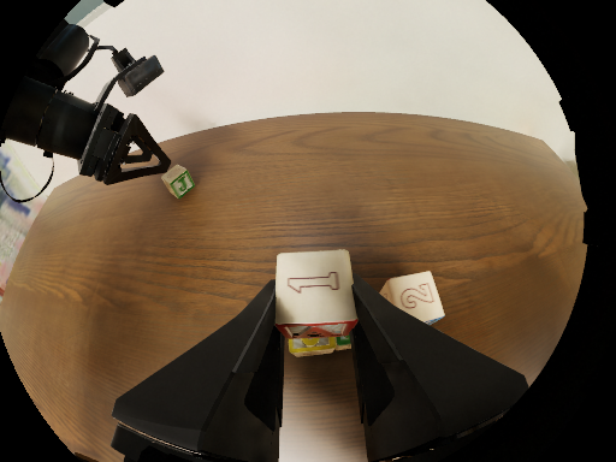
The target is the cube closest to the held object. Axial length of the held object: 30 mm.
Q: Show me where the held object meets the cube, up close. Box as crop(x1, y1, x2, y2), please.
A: crop(250, 240, 380, 370)
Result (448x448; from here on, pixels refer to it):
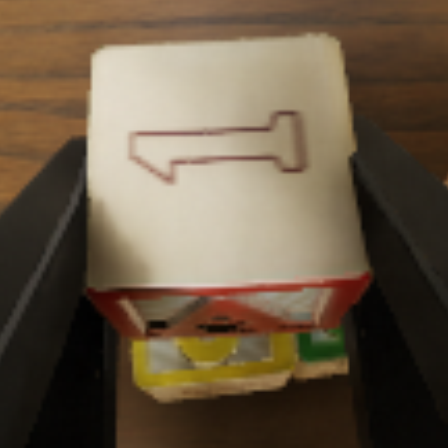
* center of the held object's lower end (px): (226, 236)
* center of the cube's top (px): (207, 306)
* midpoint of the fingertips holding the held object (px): (221, 165)
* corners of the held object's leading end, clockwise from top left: (124, 147), (318, 137), (339, 329), (123, 340)
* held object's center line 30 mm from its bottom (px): (221, 154)
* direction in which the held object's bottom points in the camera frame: [0.05, 0.61, 0.79]
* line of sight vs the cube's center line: 11 degrees
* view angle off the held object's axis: 17 degrees

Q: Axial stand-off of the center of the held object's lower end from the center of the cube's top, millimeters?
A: Hard to tell when looking along the axis: probably 32 to 47 mm. A look from the side would settle it.
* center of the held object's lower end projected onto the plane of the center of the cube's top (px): (230, 292)
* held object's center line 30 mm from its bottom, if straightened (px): (221, 158)

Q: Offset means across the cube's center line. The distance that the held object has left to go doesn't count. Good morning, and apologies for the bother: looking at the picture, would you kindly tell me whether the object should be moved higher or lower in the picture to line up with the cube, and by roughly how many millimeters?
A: Lower, by 3 mm

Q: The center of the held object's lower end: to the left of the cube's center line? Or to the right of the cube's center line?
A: right

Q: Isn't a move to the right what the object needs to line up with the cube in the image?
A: No

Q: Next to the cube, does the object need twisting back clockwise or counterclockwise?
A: counterclockwise

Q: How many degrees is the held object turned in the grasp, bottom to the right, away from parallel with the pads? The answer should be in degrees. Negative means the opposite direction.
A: 0
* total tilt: 1 degree
